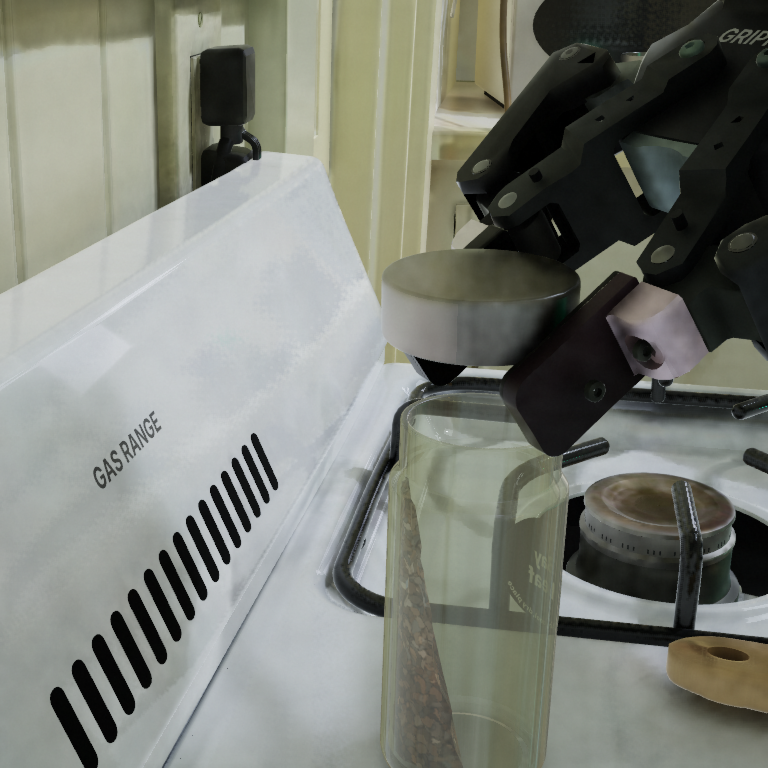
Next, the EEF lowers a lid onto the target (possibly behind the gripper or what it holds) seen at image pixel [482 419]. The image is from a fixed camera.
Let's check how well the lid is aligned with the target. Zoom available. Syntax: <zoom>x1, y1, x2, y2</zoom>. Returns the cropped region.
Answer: <zoom>270, 200, 580, 510</zoom>
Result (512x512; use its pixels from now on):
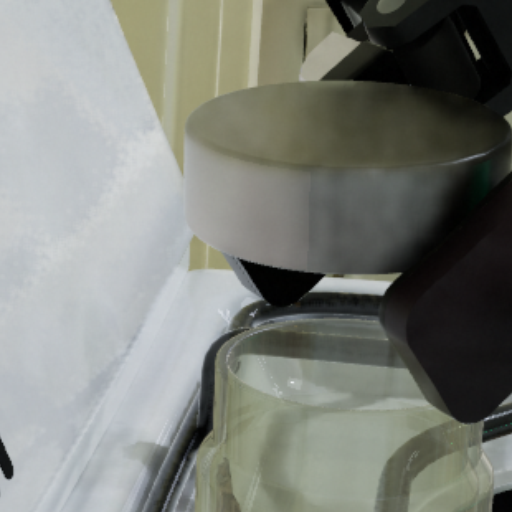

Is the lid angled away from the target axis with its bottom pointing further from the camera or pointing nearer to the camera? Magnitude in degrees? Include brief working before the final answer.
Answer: If it were straight, the lid would be seen about 73° from end-on
It's seen about 71° from end-on
Its top leans 73 - 71 = 2° nearer to the camera, so its bottom points further from the camera
Answer: 2° further

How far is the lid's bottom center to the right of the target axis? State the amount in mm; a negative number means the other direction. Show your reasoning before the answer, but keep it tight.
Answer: Bottom at (344, 220), target at (350, 361)
Gap along the axis ≈ 21.3 mm
Pushed straight on, it lands at (337, 367)
Its miss has a component of 13.0 px to the left
Scale that way ≈ 7.19 px/mm
Offset = 13.0 / 7.19 = 1.8 mm
Answer: -1.8

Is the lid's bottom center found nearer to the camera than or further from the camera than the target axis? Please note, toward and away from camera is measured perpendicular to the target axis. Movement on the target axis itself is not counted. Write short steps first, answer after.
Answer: Bottom at (344, 220), target at (350, 361)
Gap along the axis ≈ 21.3 mm
Pushed straight on, it lands at (337, 367)
Its miss has a component of 6.4 px nearer to the camera
Scale that way ≈ 2.54 px/mm
Offset = 6.4 / 2.54 = 2.5 mm
Answer: Nearer

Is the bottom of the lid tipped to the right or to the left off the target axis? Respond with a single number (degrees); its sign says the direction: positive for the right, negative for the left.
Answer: 1

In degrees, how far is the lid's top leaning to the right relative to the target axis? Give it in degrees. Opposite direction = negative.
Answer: -1

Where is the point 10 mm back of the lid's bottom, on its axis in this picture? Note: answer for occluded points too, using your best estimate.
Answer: (347, 149)

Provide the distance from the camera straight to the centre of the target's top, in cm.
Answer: 27.9 cm

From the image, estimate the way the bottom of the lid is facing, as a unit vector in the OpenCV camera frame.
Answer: [0.00, 0.93, 0.36]

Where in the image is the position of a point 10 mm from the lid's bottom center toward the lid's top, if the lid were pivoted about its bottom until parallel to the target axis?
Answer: (348, 149)
